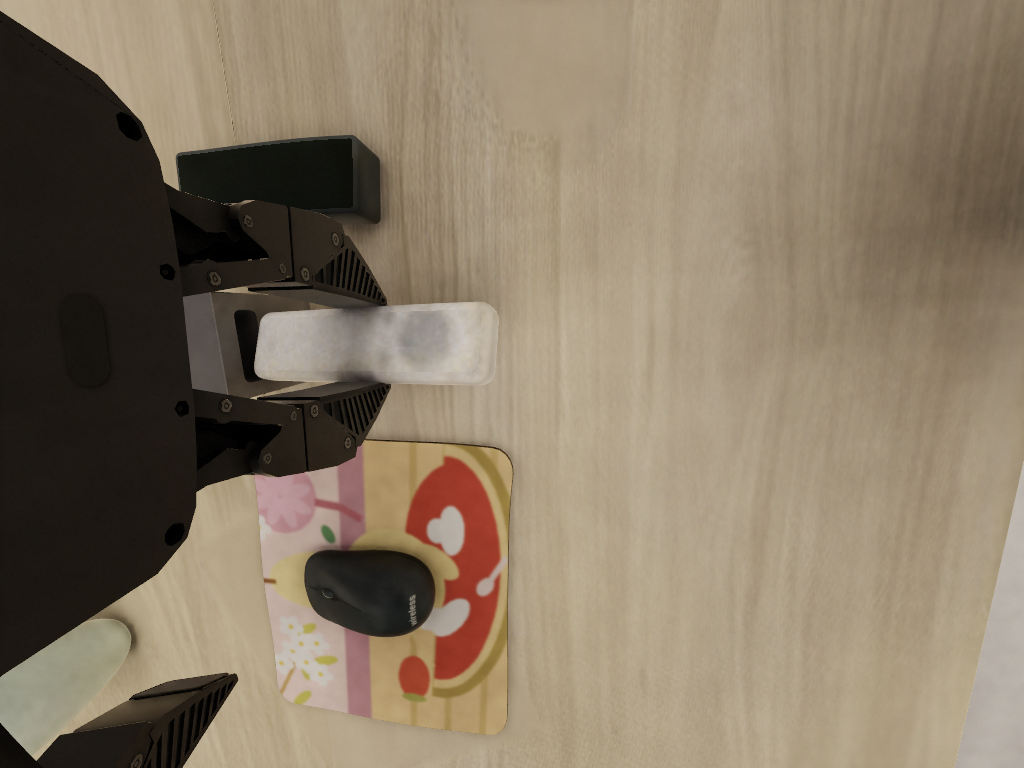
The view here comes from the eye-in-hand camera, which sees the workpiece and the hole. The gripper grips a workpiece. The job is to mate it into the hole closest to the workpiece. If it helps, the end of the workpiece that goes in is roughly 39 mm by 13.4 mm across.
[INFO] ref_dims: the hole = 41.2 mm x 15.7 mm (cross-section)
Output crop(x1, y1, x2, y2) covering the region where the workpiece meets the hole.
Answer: crop(190, 120, 550, 480)
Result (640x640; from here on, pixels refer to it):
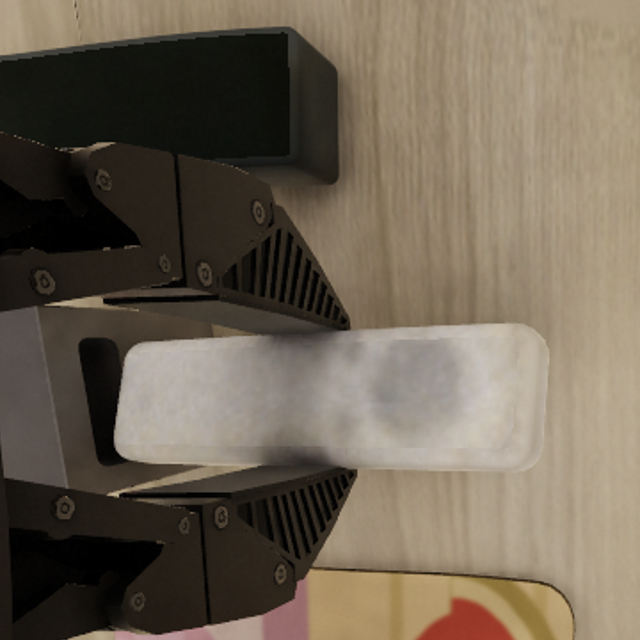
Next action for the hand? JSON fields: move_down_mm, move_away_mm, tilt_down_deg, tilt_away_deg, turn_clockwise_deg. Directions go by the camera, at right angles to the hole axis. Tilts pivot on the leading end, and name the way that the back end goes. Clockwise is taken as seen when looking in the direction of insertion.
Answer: {"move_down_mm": -0.3, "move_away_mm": -5.4, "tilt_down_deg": 0, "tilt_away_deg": 12, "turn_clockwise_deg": -19}
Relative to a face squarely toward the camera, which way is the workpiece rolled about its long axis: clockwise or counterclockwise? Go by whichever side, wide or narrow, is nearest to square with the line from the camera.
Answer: Clockwise
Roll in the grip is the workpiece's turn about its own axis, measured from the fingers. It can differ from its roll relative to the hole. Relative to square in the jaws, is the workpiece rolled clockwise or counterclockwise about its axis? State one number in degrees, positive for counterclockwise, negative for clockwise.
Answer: -14
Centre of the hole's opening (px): [107, 402]
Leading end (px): [132, 402]
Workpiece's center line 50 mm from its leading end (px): [251, 400]
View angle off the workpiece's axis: 38°
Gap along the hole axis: 4 mm
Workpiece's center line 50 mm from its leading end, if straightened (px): [273, 399]
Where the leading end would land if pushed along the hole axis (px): [120, 402]
